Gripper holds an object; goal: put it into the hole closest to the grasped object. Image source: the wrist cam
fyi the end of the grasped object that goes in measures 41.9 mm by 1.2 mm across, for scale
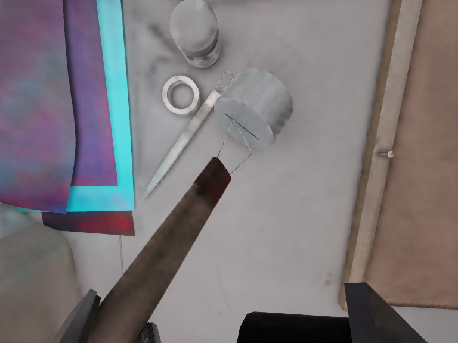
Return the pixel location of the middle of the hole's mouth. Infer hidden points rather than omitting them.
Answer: (242, 126)

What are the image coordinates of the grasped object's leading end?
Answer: (243, 136)

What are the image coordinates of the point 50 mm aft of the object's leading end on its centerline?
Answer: (220, 170)

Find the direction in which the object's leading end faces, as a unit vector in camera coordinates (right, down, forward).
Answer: [0.43, -0.68, 0.60]

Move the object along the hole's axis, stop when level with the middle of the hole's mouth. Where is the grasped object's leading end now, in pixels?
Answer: (246, 132)

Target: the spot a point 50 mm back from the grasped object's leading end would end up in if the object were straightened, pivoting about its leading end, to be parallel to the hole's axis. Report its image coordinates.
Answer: (214, 176)

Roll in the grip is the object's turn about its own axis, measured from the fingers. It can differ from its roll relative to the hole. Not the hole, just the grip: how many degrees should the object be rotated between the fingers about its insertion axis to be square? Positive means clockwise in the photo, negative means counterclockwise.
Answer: -19°

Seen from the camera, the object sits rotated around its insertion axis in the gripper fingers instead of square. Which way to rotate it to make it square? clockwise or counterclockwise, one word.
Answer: counterclockwise

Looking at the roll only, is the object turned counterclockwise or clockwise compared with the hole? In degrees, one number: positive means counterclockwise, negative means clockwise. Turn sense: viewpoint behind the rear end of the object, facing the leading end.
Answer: -30

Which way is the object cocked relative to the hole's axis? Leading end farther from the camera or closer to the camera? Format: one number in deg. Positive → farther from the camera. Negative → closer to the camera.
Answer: 23

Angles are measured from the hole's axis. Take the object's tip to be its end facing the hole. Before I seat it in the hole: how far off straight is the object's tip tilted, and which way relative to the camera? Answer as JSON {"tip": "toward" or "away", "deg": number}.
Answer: {"tip": "away", "deg": 23}

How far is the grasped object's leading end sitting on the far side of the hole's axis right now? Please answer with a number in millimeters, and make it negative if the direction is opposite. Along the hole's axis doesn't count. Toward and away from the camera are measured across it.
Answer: 3.3

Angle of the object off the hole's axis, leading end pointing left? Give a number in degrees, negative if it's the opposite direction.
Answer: 1
